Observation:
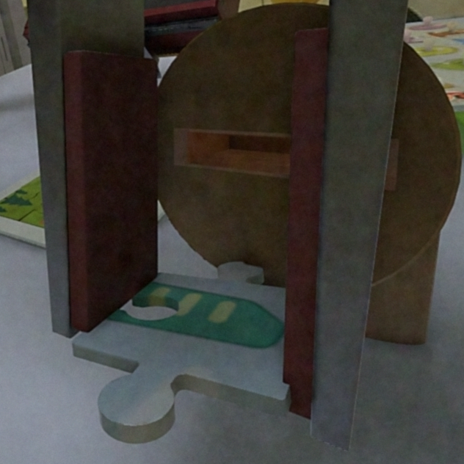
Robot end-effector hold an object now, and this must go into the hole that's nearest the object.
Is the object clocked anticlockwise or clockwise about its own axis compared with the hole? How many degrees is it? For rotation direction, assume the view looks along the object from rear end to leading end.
anticlockwise, 7°
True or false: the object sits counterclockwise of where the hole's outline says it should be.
True.
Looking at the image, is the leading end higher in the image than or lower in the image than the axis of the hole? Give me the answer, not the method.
lower
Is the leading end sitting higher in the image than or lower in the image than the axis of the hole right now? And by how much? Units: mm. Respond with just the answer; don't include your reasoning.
lower, 23.1 mm
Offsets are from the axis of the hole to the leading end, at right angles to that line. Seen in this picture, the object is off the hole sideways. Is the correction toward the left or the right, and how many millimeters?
Toward the right, 2.7 mm
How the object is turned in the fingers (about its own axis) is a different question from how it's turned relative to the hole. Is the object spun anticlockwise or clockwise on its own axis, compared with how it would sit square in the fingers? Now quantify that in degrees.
anticlockwise, 7°
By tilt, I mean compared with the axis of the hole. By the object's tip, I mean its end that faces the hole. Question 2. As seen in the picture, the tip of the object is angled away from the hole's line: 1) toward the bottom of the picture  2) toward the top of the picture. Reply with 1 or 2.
1
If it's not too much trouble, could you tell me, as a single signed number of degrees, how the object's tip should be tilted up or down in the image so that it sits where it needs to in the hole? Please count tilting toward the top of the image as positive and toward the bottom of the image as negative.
+2°
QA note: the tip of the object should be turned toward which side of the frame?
Right
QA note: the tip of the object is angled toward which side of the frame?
Left
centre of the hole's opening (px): [267, 154]
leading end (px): [246, 266]
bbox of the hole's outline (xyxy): [187, 131, 374, 184]
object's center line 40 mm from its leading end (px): [156, 380]
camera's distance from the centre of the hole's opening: 8.4 cm
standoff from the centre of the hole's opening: 0.4 mm
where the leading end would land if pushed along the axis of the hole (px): [246, 266]
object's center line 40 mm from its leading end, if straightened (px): [131, 380]
